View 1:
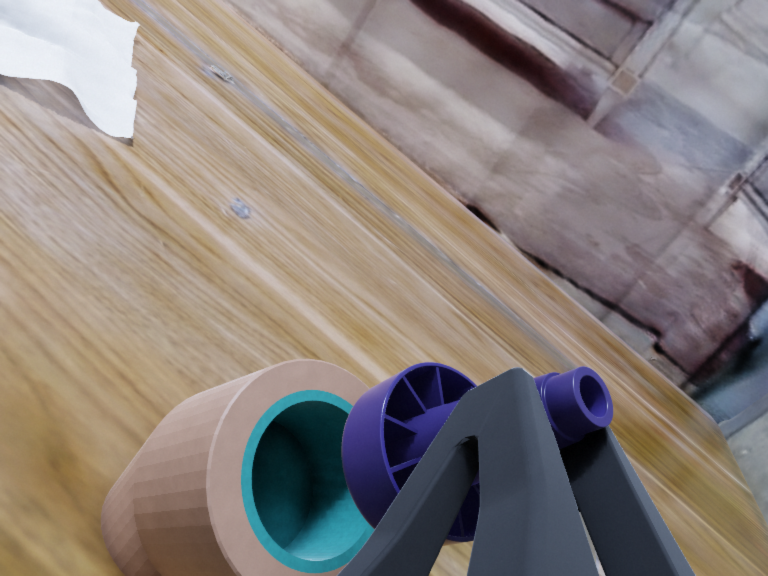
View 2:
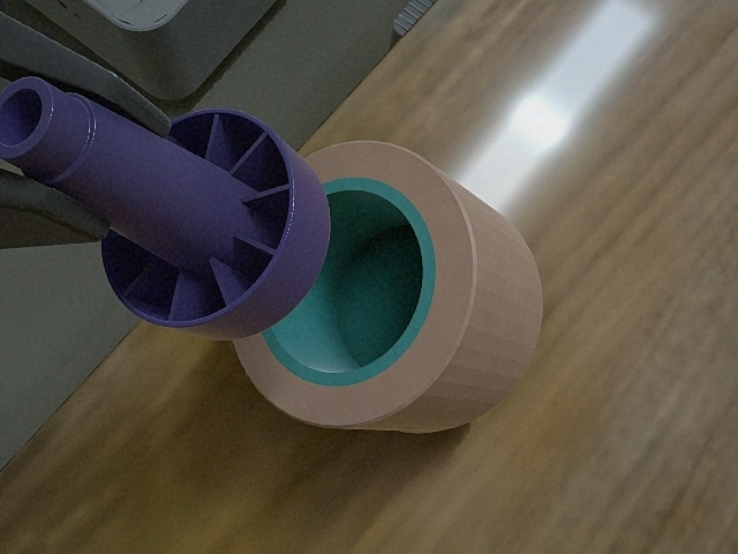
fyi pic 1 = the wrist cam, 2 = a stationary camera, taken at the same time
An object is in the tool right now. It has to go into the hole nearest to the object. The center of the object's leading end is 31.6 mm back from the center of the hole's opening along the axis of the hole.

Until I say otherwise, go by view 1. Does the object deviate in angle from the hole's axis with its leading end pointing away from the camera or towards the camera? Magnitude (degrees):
1.4 degrees away
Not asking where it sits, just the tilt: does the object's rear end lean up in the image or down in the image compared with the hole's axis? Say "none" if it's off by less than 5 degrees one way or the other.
up
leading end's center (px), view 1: (402, 464)
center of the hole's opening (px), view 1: (319, 477)
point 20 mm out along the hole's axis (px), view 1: (370, 470)
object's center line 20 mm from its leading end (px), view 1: (467, 441)
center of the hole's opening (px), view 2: (339, 279)
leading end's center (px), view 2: (244, 242)
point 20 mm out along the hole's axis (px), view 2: (282, 260)
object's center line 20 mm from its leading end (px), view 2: (174, 203)
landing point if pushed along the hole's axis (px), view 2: (340, 276)
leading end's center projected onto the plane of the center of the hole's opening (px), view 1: (317, 476)
